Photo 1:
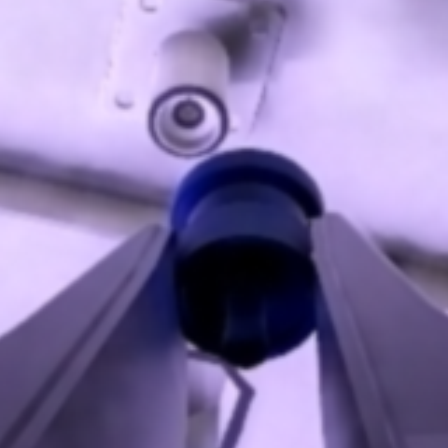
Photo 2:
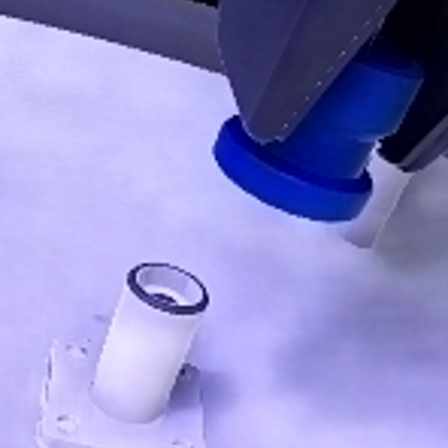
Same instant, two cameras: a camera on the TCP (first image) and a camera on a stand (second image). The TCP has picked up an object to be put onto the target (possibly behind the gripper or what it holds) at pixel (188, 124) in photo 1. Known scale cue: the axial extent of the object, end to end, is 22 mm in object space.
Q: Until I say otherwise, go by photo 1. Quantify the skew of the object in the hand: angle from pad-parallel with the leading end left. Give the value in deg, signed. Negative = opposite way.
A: 1
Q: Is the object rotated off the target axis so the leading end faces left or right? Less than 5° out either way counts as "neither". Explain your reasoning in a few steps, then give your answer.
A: Leading end at x=248, y=213
20 mm back along its center line: x=249, y=341
If it were straight, that would be at x=250, y=338
The difference has a component of 1.0 px left
At about 12.13 px/mm, that's 1.0 / 12.13 = 0.1 mm
Its tail end leans asin(0.1 / 20) = 0° that way
So: neither
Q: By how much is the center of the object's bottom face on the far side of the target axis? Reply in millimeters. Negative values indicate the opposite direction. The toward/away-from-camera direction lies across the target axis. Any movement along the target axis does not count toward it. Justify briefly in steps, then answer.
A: Photo 1: leading end at x=248, y=213, target at x=188, y=124
Photo 2: leading end at x=286, y=181, target at x=169, y=284
Let g be the gap along the axis, d the offset away from photo 1's camera, and s the offset to the right in photo 1
s ≈ 6.1 mm
In photo 1 it looks 8.1 mm out along the axis: 0.46 g + 0.89 d - 0.04 s = 8.1
In photo 2 it looks 12.7 mm out along the axis: 0.86 g - 0.45 d + 0.22 s = 12.7
Solving: g = 14.3 mm, d = 2.0 mm
So: 2.0
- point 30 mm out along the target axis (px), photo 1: x=178, y=287
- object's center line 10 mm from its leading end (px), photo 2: x=332, y=86
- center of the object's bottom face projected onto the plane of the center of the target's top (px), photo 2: x=231, y=303
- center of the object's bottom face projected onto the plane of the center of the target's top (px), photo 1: x=246, y=142
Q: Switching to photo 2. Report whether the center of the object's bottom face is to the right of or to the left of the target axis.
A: right
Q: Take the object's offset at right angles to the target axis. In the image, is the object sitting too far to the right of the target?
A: Yes
